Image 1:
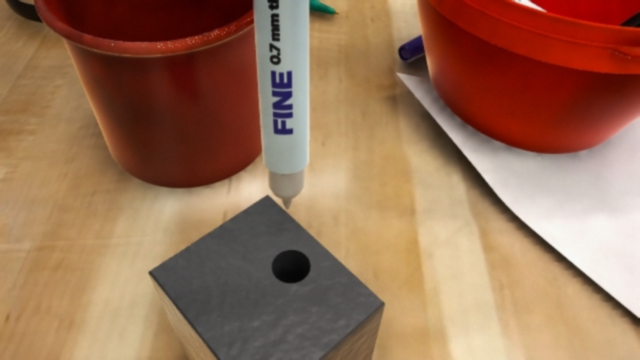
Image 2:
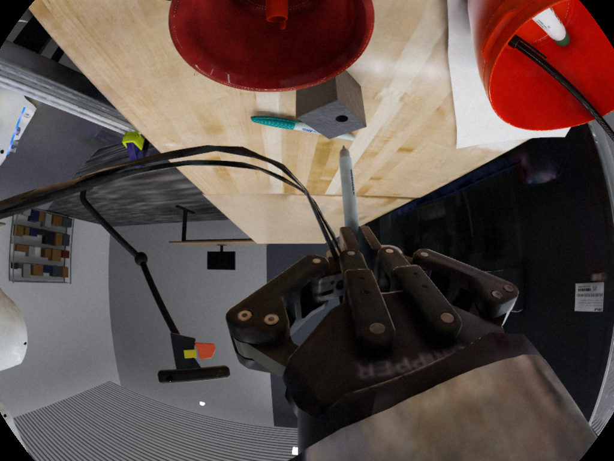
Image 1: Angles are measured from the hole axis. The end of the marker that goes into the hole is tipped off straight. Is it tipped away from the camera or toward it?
toward
